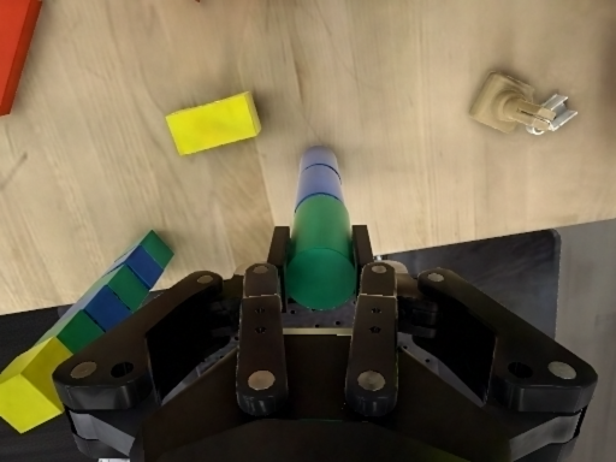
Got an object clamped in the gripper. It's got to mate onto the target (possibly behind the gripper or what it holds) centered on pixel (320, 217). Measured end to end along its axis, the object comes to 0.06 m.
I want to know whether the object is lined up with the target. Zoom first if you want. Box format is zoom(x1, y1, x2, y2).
zoom(260, 150, 410, 300)
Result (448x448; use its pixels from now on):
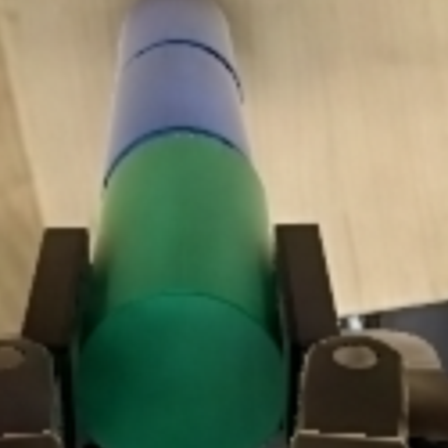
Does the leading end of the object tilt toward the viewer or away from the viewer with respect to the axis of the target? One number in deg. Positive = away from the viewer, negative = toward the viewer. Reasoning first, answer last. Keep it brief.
If it were straight, the object would be seen about 22° from end-on
It's seen about 23° from end-on
Its rear end leans 23 - 22 = 1° away from the viewer, so its leading end points toward the viewer
So: -1
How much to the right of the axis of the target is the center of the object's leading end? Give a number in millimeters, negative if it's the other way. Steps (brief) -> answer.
Leading end at (184, 211), target at (180, 202)
Gap along the axis ≈ 10.2 mm
Pushed straight on, it lands at (183, 190)
Its miss has a component of 3.3 px to the right
Scale that way ≈ 5.41 px/mm
Offset = 3.3 / 5.41 = 0.6 mm
So: 0.6
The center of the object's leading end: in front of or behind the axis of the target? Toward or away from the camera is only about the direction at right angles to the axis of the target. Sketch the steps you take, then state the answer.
Leading end at (184, 211), target at (180, 202)
Gap along the axis ≈ 10.2 mm
Pushed straight on, it lands at (183, 190)
Its miss has a component of 12.0 px toward the viewer
Scale that way ≈ 5.09 px/mm
Offset = 12.0 / 5.09 = 2.4 mm
So: In front
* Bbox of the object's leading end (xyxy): [102, 132, 267, 285]
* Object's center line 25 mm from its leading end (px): (183, 274)
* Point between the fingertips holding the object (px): (182, 285)
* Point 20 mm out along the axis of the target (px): (182, 245)
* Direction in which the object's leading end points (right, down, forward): [0.04, -0.42, 0.91]
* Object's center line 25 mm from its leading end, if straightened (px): (187, 270)
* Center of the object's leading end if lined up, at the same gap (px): (181, 223)
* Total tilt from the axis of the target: 2°
